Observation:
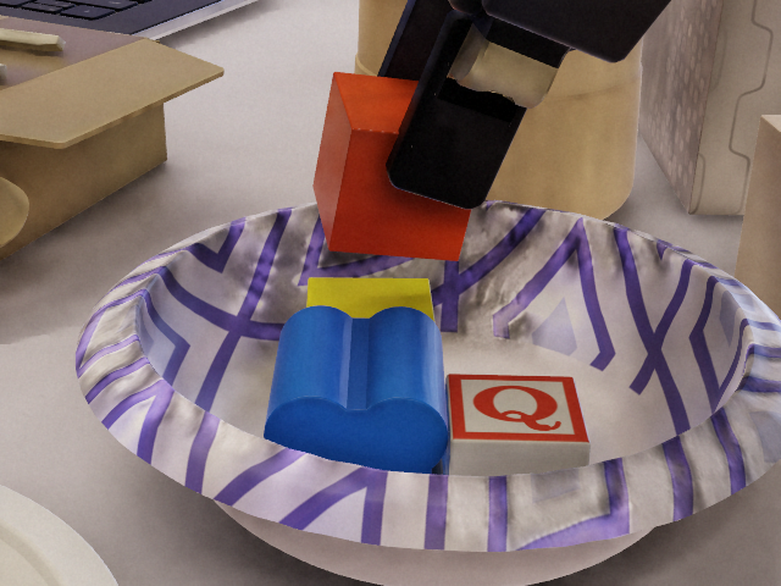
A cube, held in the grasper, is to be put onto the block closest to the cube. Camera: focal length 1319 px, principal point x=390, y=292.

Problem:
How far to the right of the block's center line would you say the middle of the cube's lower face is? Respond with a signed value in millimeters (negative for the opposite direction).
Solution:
2.7
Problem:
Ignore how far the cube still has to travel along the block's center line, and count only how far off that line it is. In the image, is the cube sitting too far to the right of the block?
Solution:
Yes
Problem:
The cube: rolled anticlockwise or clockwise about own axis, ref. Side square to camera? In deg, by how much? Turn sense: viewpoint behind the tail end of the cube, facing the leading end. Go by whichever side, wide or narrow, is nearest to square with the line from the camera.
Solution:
15.4° anticlockwise
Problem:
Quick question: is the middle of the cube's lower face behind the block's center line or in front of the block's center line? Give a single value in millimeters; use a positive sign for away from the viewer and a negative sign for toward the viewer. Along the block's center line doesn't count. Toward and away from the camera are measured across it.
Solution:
0.6
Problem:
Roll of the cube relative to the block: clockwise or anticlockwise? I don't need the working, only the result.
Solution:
Anticlockwise
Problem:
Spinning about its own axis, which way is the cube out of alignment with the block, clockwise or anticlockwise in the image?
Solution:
It's out anticlockwise.
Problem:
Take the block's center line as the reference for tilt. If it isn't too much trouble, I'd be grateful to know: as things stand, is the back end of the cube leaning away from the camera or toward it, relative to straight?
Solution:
Toward
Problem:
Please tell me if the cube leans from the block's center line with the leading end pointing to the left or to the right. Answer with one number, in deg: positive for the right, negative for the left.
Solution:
-9.7
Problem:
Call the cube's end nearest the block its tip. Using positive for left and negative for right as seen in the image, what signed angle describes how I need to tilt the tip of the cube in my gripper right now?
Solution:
-9.7°
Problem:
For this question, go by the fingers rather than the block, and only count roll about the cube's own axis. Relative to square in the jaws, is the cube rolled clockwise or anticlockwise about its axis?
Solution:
Anticlockwise
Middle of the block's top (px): x=369, y=303
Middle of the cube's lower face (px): x=383, y=223
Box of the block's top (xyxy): [304, 276, 437, 333]
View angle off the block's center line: 63.7°
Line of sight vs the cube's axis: 62.0°
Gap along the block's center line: 19.7 mm
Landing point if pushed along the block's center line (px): x=381, y=302
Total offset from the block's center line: 2.8 mm
